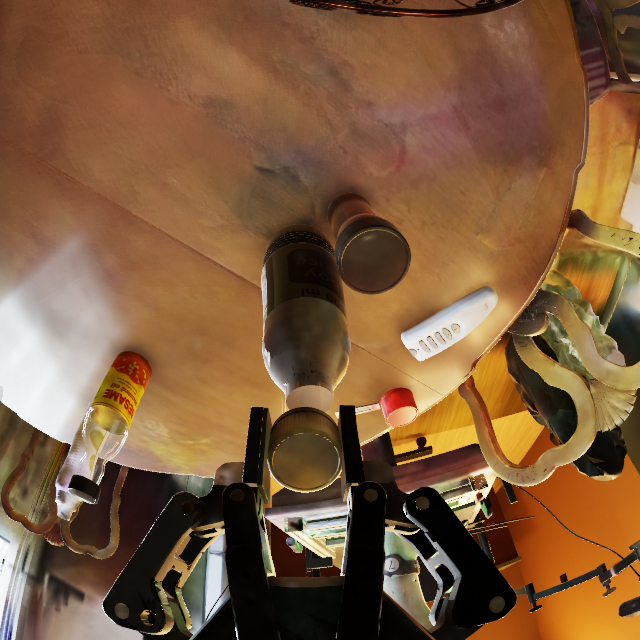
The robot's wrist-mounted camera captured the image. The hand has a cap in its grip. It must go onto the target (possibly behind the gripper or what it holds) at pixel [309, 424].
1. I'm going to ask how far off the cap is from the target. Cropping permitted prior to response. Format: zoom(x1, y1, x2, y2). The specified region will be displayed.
zoom(220, 350, 360, 490)
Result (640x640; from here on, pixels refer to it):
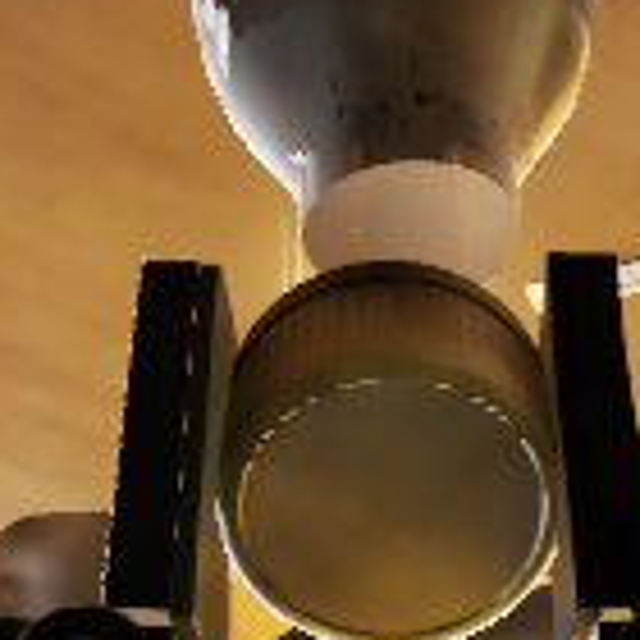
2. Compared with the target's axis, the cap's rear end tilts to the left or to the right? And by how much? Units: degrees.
0°
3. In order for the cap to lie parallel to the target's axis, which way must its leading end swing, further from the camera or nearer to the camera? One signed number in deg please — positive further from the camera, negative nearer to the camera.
-29
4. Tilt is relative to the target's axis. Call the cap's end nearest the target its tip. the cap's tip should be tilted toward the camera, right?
yes
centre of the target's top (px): (408, 338)
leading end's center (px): (387, 410)
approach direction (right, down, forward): [-0.07, -0.58, 0.81]
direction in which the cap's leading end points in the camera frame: [-0.06, -0.11, 0.99]
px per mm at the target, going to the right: 9.5
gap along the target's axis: 0.91 cm
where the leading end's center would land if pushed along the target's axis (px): (384, 340)
